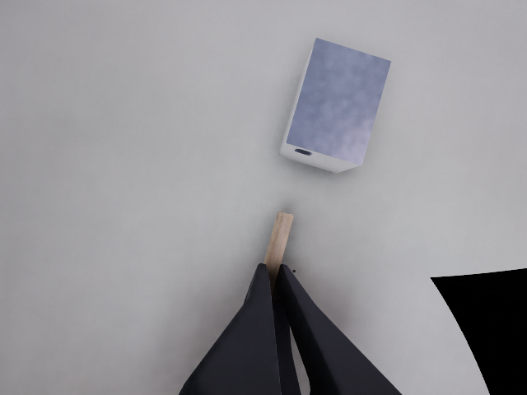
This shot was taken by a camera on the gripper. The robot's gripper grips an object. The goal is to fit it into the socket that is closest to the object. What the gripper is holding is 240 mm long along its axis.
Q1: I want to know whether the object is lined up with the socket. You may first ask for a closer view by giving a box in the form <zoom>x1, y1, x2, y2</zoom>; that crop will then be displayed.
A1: <zoom>190, 110, 370, 290</zoom>
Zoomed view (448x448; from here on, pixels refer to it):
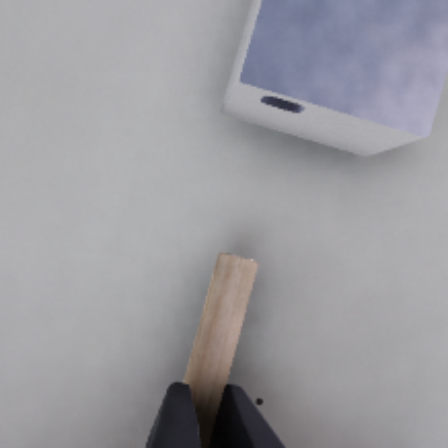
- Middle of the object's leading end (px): (238, 256)
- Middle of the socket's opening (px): (282, 104)
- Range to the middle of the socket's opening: 13.1 cm
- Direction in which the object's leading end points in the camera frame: [0.26, -0.96, 0.03]
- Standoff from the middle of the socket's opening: 30 mm
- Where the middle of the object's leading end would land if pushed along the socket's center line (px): (281, 107)
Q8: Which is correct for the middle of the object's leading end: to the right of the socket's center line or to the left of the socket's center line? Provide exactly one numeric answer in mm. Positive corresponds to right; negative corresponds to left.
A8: 0
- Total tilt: 1.0 degrees
